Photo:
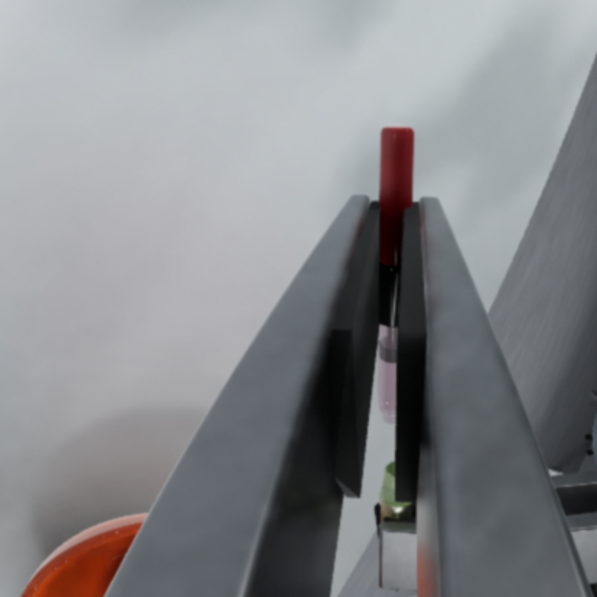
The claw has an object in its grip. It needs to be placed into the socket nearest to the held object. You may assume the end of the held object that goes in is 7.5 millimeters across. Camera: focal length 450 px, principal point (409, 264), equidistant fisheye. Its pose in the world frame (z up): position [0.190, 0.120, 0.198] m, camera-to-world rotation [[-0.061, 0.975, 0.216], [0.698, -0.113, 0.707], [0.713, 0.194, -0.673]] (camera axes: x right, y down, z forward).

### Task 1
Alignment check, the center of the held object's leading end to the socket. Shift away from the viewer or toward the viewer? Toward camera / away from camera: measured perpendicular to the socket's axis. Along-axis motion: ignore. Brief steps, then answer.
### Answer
Leading end at (392, 416), socket at (399, 468)
Gap along the axis ≈ 20.7 mm
Pushed straight in, it lands at (389, 478)
Its miss has a component of 9.6 px toward the viewer
Scale that way ≈ 2.14 px/mm
Offset = 9.6 / 2.14 = 4.5 mm
Answer: away

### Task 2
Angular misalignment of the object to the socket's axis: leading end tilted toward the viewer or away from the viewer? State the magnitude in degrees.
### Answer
away, 11°

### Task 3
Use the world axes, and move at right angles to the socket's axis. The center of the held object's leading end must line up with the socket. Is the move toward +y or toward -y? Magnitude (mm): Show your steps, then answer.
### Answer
Move to the right ≈ 2.5 mm, along [-0.01, 0.70, 0.72]
Move away from the viewer ≈ 4.5 mm, along [0.01, 0.72, -0.70]
y: 2.5 × 0.7 + 4.5 × 0.72 = 5.0 mm
Answer: +y, 5.0 mm

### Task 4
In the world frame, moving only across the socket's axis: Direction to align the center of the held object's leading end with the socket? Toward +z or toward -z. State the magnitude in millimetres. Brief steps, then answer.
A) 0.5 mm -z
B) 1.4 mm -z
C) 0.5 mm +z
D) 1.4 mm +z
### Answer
Move to the right ≈ 2.5 mm, along [-0.01, 0.70, 0.72]
Move away from the viewer ≈ 4.5 mm, along [0.01, 0.72, -0.70]
z: 2.5 × 0.72 + 4.5 × -0.7 = -1.4 mm
Answer: B

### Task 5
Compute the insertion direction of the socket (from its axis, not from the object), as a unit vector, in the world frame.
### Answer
[1.00, 0.00, 0.01]

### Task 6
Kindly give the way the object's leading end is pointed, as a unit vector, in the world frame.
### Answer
[0.98, 0.16, -0.11]

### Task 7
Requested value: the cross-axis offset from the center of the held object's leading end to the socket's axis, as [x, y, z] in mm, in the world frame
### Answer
[0.0, 4.9, -1.4]

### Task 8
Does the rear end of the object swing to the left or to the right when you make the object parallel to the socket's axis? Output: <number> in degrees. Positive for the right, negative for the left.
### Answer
1

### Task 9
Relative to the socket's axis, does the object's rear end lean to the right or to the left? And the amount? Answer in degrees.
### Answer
left, 1°
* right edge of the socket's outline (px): (411, 469)
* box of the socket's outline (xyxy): [386, 461, 411, 476]
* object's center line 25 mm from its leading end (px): (393, 335)
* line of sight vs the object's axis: 47°
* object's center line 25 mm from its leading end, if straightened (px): (396, 326)
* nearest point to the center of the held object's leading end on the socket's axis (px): (402, 408)
